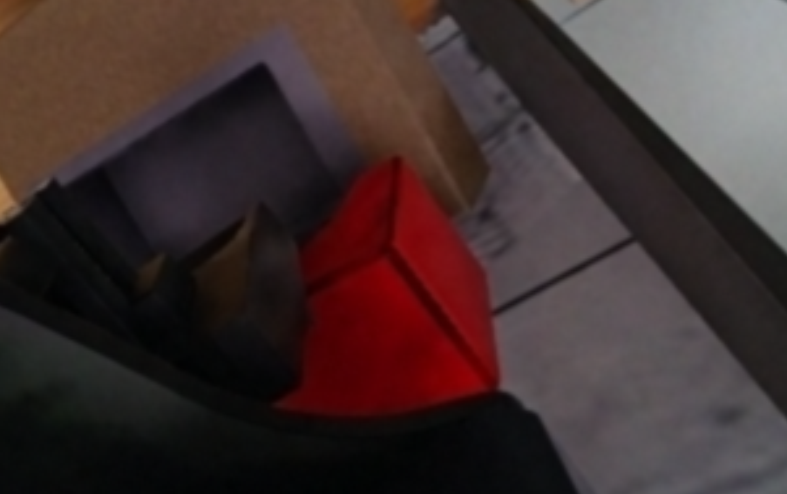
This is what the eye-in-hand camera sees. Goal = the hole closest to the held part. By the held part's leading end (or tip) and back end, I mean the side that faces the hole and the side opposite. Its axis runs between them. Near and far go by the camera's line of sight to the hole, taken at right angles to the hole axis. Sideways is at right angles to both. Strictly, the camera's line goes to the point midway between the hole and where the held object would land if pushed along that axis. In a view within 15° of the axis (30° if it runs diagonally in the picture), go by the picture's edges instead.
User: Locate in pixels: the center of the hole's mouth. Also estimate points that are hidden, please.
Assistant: (190, 198)
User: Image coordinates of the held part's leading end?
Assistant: (308, 289)
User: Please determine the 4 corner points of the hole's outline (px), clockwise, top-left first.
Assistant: (55, 189), (263, 59), (350, 208), (131, 311)
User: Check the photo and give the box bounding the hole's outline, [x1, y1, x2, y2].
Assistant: [55, 59, 350, 311]
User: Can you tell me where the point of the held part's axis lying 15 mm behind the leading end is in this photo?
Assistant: (295, 340)
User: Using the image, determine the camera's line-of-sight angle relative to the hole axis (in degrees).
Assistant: 38
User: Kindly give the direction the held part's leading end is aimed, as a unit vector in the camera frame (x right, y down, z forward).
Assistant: [0.14, -0.42, 0.90]
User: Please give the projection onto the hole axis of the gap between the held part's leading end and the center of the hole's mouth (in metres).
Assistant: 0.0147
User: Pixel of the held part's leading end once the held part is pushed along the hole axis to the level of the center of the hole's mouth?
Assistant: (334, 256)
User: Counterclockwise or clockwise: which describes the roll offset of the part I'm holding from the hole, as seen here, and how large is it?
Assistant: Counterclockwise, 2°.
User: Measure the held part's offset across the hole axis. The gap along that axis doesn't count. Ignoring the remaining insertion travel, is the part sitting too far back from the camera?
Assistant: No.
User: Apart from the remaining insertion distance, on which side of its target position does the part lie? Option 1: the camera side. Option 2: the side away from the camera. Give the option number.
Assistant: 1
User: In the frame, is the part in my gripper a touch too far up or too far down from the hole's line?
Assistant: down
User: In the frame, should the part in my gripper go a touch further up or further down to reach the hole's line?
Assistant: up
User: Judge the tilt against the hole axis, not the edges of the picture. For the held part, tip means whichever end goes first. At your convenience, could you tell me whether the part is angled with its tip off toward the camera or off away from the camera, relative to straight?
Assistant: Away
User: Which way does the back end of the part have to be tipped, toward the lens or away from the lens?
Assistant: Away from the lens
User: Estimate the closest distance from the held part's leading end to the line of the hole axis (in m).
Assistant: 0.0345
